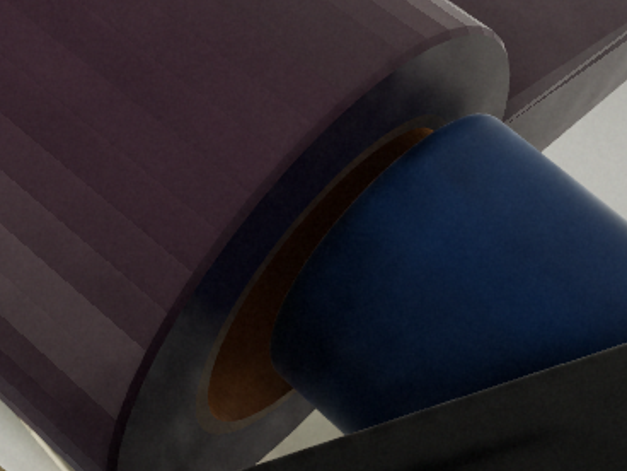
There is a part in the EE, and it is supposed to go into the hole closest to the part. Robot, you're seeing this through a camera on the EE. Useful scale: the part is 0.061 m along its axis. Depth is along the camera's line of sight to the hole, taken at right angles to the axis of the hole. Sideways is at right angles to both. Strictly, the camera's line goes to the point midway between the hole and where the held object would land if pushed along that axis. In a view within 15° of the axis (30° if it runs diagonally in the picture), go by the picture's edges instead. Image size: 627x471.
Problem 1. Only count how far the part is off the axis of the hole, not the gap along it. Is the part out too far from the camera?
Yes

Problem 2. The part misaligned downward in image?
No

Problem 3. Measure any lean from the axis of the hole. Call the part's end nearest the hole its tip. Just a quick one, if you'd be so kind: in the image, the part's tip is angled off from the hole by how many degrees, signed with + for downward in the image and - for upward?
-4°
